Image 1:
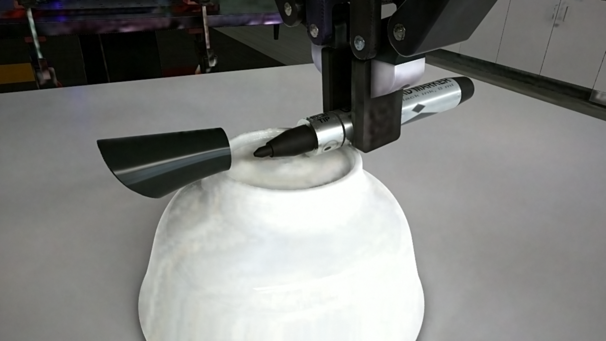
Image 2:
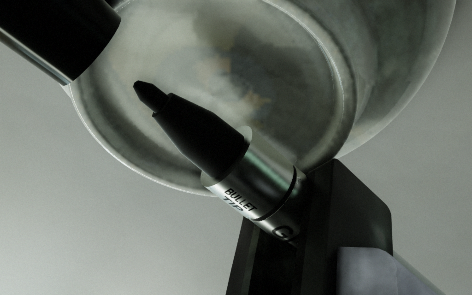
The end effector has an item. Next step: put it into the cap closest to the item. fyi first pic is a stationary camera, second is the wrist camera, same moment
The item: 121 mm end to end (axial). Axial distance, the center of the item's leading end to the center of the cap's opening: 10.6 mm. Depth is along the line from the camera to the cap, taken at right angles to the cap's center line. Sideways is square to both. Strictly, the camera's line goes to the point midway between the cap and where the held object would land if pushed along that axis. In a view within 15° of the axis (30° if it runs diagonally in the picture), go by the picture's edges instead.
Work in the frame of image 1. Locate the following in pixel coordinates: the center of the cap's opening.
(223, 149)
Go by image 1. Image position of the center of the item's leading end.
(253, 154)
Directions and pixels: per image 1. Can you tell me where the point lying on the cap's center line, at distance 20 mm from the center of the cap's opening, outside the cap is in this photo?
(274, 140)
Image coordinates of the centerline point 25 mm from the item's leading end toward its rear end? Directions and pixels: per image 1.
(309, 137)
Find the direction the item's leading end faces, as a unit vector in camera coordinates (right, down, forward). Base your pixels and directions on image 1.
[-0.83, 0.30, -0.48]
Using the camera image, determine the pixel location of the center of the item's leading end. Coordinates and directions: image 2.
(134, 82)
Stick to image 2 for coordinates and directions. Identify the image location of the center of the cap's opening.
(90, 50)
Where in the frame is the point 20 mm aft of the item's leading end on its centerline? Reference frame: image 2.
(212, 144)
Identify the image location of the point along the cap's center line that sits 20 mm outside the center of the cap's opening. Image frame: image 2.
(175, 119)
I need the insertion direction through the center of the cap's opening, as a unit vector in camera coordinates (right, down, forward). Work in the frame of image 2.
[-0.66, -0.57, -0.49]
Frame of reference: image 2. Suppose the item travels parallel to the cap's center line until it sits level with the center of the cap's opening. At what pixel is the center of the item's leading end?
(89, 45)
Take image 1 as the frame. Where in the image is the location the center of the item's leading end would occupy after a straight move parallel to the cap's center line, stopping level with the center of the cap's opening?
(226, 160)
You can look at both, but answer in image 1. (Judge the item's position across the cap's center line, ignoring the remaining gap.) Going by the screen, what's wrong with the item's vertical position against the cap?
It's low
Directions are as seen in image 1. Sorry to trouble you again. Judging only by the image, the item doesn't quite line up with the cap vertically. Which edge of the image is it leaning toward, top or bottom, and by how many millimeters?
Bottom, 4.0 mm
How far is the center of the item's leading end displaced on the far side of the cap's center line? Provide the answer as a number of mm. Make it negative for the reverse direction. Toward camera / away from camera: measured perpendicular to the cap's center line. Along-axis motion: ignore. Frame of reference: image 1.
-0.5
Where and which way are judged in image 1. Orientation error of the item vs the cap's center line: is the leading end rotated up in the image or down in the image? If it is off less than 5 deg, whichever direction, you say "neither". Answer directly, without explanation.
Down
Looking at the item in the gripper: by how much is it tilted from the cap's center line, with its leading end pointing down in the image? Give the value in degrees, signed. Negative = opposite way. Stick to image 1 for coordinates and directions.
6
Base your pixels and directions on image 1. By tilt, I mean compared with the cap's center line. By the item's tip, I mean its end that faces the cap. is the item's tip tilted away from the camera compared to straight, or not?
no
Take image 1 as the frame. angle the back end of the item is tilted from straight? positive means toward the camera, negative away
-3°
